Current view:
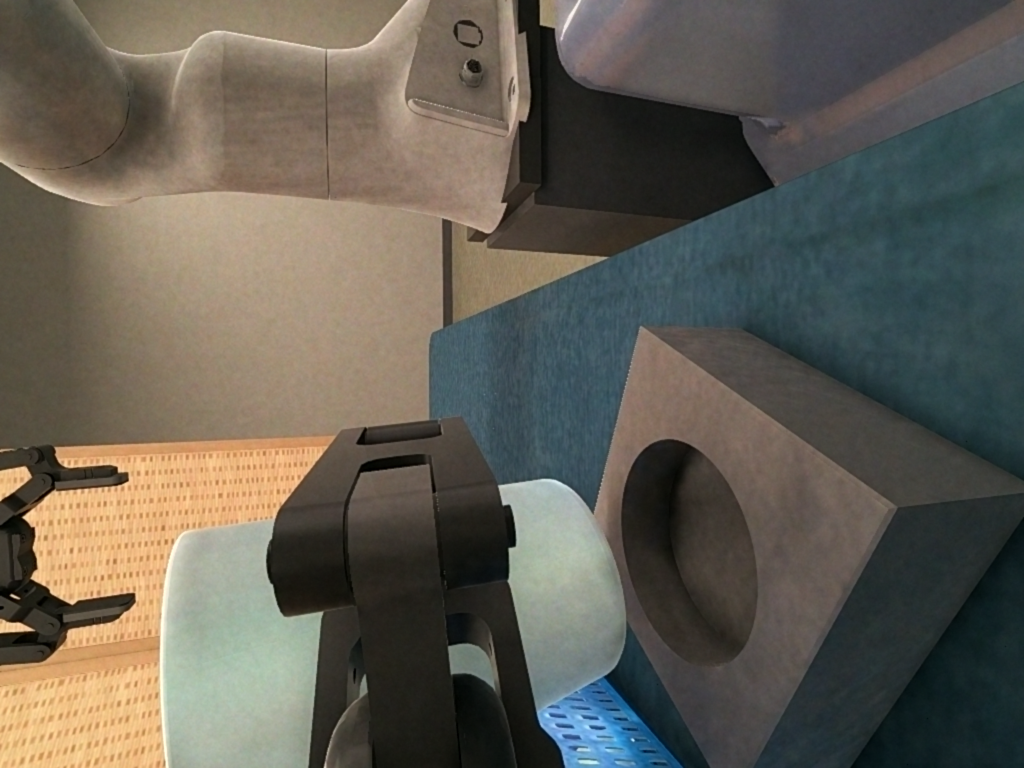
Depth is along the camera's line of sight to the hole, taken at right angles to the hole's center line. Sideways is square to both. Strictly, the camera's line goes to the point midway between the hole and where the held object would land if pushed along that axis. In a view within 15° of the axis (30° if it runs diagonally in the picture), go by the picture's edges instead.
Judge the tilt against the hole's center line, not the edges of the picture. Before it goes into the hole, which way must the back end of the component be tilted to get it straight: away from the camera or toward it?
The back end must be tilted 2.6° away from the camera.

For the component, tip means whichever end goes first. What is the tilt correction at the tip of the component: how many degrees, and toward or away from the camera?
2.6° toward the camera

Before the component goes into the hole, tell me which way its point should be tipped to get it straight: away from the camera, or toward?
Toward

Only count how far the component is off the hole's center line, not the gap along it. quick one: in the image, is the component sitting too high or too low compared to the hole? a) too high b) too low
b

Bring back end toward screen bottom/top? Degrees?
Toward screen top, 8.7°

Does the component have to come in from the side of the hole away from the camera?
Yes

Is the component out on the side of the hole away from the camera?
Yes

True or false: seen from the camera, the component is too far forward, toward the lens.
False
